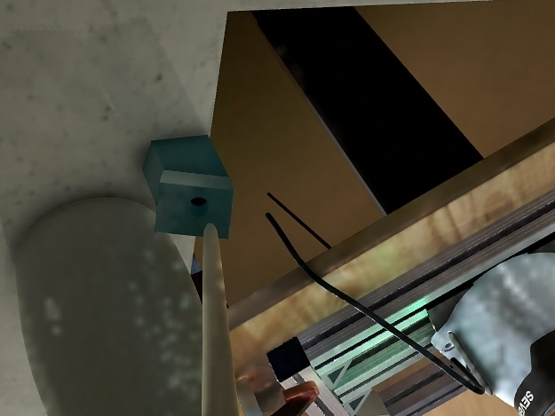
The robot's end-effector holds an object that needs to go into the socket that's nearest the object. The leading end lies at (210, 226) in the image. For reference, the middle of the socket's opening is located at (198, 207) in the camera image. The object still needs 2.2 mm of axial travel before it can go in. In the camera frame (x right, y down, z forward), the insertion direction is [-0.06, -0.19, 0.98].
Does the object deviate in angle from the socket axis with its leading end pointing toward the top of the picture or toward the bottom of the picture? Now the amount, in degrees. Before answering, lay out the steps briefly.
Leading end at (210, 226)
50 mm back along its center line: (211, 250)
If it were straight, that would be at (212, 251)
The difference has a component of 1.0 px toward the top of the picture
At about 2.92 px/mm, that's 1.0 / 2.92 = 0.3 mm
Its rear end leans asin(0.3 / 50) = 0° that way
Answer: 0°
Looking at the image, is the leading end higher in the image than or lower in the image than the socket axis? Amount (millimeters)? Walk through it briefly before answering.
Leading end at (210, 226), socket at (198, 207)
Gap along the axis ≈ 2.2 mm
Pushed straight in, it lands at (210, 225)
Its miss has a component of 18.1 px toward the bottom of the picture
Scale that way ≈ 2.48 px/mm
Offset = 18.1 / 2.48 = 7.3 mm
Answer: Lower, 7.3 mm
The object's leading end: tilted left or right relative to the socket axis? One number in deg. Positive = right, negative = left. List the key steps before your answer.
Leading end at (210, 226)
50 mm back along its center line: (211, 250)
If it were straight, that would be at (212, 251)
The difference has a component of 1.3 px left
At about 2.99 px/mm, that's 1.3 / 2.99 = 0.4 mm
Its rear end leans asin(0.4 / 50) = 0° that way
Answer: 0
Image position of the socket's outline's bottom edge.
(198, 217)
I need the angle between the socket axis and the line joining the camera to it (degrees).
9°
